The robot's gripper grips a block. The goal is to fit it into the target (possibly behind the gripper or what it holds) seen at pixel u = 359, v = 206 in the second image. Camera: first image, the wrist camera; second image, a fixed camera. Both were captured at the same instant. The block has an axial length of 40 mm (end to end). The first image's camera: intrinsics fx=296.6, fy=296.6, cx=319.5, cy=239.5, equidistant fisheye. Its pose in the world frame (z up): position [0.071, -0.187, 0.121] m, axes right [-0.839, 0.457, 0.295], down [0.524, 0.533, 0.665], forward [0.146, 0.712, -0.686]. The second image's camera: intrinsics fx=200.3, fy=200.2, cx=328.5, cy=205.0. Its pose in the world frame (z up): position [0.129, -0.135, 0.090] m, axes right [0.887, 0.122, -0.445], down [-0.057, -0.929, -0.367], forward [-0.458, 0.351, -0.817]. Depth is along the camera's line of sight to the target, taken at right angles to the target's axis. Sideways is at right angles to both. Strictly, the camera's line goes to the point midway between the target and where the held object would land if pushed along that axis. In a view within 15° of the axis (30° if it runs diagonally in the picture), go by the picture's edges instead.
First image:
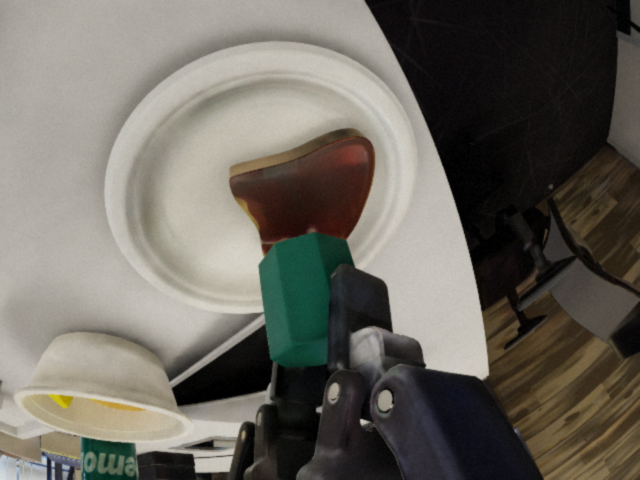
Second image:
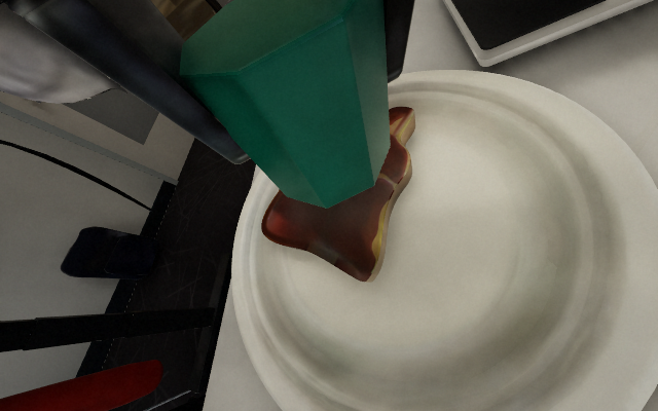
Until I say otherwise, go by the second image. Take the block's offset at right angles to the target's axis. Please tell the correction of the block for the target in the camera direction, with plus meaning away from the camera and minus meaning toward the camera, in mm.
-9.8 mm
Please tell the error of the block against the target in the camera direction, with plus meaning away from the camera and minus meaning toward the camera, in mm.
+9.8 mm
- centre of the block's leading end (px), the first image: (305, 261)
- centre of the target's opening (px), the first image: (275, 219)
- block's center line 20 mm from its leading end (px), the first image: (315, 303)
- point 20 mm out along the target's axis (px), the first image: (284, 249)
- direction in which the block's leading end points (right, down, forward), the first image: [-0.21, -0.79, 0.58]
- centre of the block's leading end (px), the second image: (329, 157)
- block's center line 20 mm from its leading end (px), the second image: (308, 107)
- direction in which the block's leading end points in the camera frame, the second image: [0.29, 0.46, 0.84]
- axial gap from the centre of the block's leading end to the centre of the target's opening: 23.2 mm
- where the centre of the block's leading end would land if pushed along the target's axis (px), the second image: (353, 187)
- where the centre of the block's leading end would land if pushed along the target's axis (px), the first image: (292, 226)
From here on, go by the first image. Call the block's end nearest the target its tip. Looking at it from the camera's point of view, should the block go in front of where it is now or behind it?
front
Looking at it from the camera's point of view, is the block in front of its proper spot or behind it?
behind
